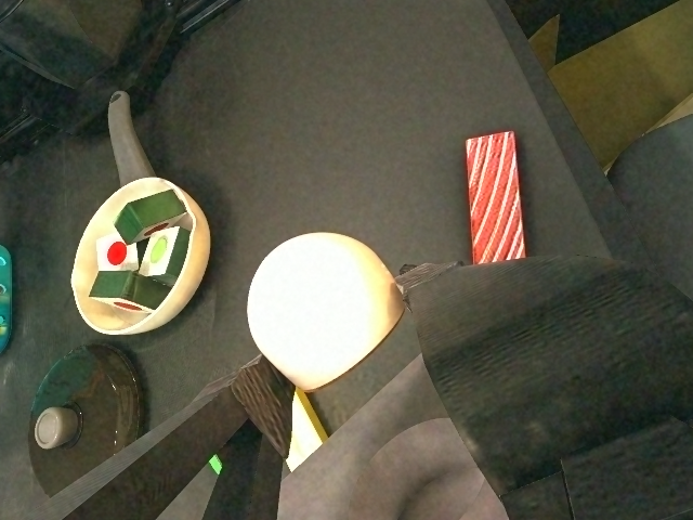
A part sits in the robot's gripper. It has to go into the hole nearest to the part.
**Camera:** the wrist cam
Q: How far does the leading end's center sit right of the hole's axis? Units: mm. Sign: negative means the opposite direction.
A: +6.7

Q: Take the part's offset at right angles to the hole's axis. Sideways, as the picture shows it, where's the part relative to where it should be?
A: Too far right

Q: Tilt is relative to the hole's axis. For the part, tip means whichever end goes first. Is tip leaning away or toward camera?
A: toward

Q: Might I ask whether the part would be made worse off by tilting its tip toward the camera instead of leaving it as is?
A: Yes

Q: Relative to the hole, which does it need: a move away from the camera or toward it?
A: toward

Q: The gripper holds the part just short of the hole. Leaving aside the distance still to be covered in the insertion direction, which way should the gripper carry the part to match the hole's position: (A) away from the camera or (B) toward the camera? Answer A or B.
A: B

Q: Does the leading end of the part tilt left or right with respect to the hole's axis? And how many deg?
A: right, 5°

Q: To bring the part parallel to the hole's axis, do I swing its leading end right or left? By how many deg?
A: left, 5°
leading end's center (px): [353, 341]
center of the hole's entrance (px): [414, 476]
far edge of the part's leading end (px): [343, 329]
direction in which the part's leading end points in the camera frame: [0.63, 0.77, 0.11]
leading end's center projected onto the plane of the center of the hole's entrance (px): [425, 447]
